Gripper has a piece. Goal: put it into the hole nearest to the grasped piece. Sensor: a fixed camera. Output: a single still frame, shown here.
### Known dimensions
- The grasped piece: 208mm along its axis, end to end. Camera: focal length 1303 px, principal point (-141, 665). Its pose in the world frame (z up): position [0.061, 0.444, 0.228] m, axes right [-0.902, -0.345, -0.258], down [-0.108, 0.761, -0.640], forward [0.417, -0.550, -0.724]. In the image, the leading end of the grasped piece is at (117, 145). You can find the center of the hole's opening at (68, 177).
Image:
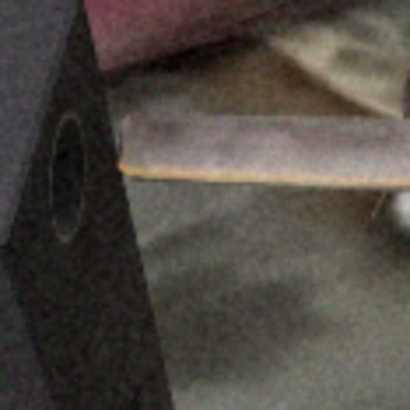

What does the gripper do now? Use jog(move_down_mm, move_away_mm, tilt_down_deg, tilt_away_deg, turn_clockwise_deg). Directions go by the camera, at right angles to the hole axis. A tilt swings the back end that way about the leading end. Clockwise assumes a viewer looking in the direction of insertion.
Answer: jog(2.0, 0.1, -5, -10, 0)
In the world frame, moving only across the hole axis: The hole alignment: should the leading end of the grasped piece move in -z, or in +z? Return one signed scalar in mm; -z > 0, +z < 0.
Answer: 1.8
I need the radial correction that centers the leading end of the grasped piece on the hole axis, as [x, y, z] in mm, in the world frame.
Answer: [0.0, 0.9, -1.8]
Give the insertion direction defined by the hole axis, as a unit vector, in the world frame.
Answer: [1.00, 0.00, 0.00]
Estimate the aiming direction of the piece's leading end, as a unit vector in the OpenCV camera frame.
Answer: [-0.96, -0.13, 0.24]
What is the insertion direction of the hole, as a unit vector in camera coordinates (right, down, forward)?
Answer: [-0.90, -0.11, 0.42]
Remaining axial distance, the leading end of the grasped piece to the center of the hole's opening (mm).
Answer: 3.8 mm
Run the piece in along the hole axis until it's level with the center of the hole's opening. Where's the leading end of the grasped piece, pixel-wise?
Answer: (68, 148)
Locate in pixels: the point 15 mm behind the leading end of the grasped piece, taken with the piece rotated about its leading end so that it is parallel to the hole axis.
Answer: (333, 132)
